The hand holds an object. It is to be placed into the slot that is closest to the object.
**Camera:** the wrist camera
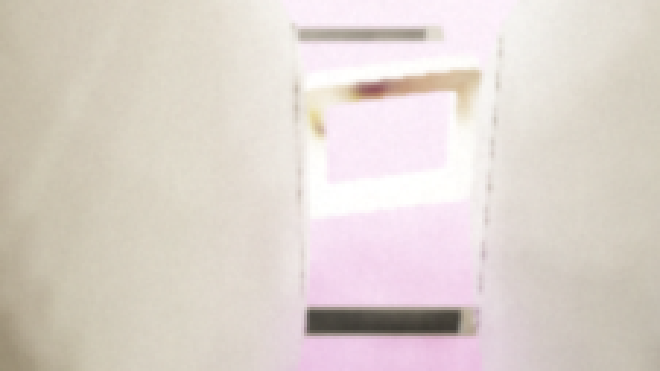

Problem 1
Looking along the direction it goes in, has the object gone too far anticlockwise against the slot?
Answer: Yes
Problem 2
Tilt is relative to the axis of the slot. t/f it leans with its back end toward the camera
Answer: true
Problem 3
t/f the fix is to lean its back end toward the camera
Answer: false
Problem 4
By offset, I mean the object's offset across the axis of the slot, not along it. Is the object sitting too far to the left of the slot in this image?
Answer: No
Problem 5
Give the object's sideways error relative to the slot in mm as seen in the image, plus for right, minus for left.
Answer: +1.6 mm
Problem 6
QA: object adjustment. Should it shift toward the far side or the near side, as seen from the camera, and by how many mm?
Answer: Near side, 5.6 mm
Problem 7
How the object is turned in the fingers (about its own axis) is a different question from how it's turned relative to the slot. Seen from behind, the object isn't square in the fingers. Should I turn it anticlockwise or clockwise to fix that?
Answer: clockwise
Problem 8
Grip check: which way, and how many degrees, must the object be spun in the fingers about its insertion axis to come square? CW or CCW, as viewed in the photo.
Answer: CW 13°
